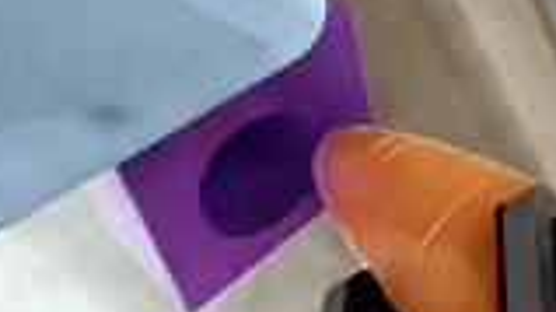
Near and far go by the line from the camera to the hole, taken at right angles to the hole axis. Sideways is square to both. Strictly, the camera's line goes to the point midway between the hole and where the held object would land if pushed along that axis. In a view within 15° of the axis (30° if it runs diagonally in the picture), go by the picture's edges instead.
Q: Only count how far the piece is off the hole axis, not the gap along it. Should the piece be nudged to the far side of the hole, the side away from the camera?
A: No
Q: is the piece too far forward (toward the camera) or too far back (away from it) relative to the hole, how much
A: too far back, 9 mm
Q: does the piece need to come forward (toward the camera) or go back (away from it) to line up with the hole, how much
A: forward, 9 mm
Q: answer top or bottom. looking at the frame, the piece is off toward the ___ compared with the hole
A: top
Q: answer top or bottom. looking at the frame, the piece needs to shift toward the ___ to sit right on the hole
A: bottom
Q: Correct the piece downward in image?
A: Yes
